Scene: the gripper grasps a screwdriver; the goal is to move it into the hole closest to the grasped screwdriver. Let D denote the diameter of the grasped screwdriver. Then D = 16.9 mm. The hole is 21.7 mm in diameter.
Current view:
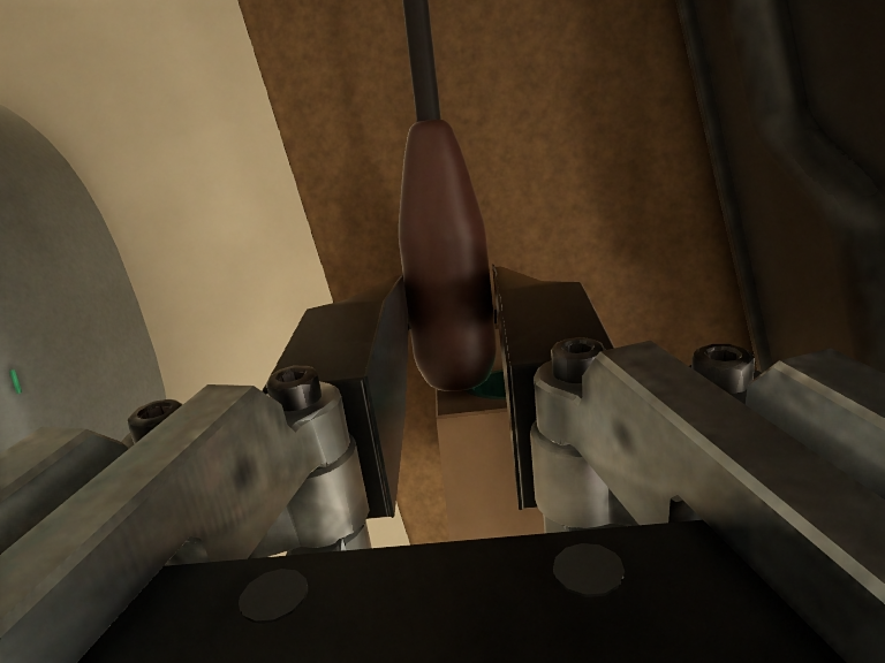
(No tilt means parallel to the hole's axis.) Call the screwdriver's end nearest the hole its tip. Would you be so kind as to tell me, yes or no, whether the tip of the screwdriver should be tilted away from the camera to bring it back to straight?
No
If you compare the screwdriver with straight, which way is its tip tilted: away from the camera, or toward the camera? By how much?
Away from the camera, 4 degrees
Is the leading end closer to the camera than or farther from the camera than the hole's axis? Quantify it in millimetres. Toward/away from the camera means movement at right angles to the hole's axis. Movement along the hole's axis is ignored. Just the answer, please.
1.0 mm farther
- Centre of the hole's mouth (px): (525, 381)
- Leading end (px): (458, 383)
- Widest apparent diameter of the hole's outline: 109 px
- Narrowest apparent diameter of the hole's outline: 28 px
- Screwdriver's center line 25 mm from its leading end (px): (445, 263)
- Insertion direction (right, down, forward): [0.11, 0.98, 0.17]
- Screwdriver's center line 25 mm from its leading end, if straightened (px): (446, 262)
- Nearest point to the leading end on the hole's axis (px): (524, 379)
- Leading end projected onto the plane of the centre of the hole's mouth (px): (459, 386)
